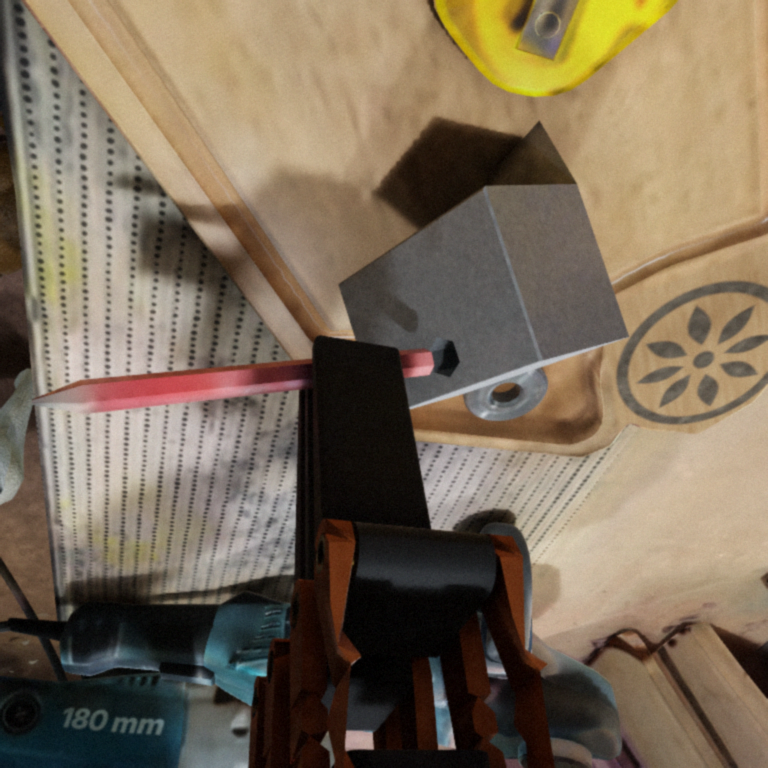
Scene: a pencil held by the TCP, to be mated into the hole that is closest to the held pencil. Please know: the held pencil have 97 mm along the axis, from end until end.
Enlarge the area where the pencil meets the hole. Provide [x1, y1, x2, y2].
[390, 310, 490, 410]
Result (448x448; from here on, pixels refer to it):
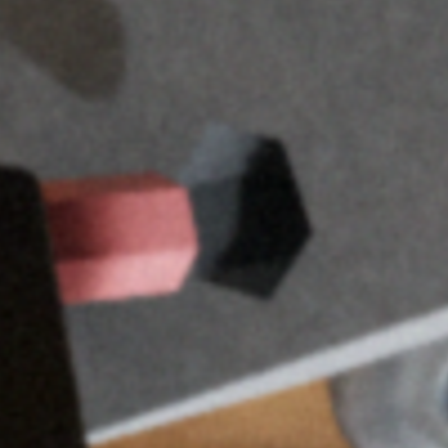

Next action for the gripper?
Tilt the pencil's tail end 6 degrees toward the bottom of the picture and 10 degrees nearer to the camera, pivoting on its leading end. Move the pencil 4.6 mm further from the camera. Then guide it straight in.

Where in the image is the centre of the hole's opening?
(240, 211)

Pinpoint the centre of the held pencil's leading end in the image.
(164, 231)

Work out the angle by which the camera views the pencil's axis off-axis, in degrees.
58 degrees

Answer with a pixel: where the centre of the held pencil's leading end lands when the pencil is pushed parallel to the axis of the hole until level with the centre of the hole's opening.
(288, 201)
